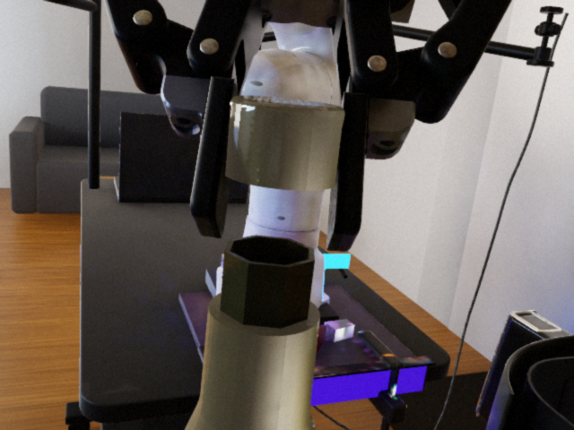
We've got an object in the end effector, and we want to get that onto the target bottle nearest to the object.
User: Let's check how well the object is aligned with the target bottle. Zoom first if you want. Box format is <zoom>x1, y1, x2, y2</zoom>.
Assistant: <zoom>140, 90, 390, 340</zoom>
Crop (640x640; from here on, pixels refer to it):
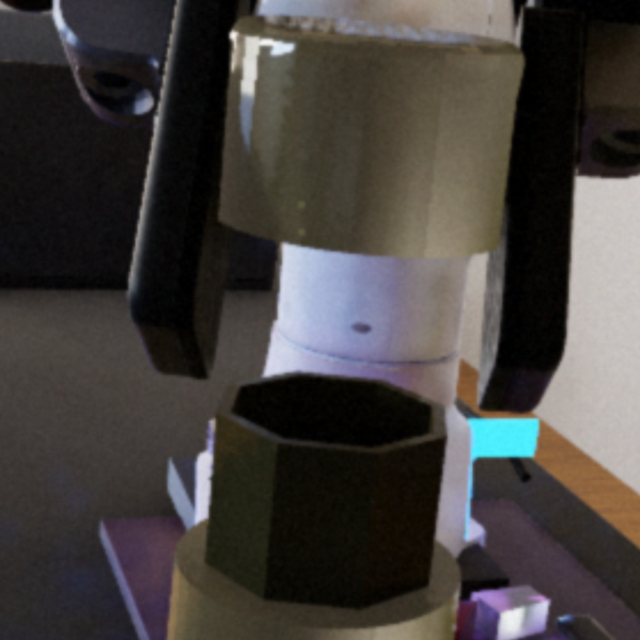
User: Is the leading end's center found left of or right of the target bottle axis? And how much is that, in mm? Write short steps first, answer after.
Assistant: Leading end at (360, 222), target bottle at (334, 408)
Gap along the axis ≈ 19.0 mm
Pushed straight on, it lands at (343, 394)
Its miss has a component of 7.6 px right
Scale that way ≈ 9.41 px/mm
Offset = 7.6 / 9.41 = 0.8 mm
Answer: 0.8 mm right
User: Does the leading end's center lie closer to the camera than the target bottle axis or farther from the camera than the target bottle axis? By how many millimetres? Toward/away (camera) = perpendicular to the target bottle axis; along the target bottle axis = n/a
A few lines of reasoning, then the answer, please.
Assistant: Leading end at (360, 222), target bottle at (334, 408)
Gap along the axis ≈ 19.0 mm
Pushed straight on, it lands at (343, 394)
Its miss has a component of 15.1 px farther from the camera
Scale that way ≈ 3.02 px/mm
Offset = 15.1 / 3.02 = 5.0 mm
Answer: 5.0 mm farther
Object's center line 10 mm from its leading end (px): (370, 127)
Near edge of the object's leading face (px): (357, 254)
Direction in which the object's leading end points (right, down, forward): [-0.10, 0.96, 0.26]
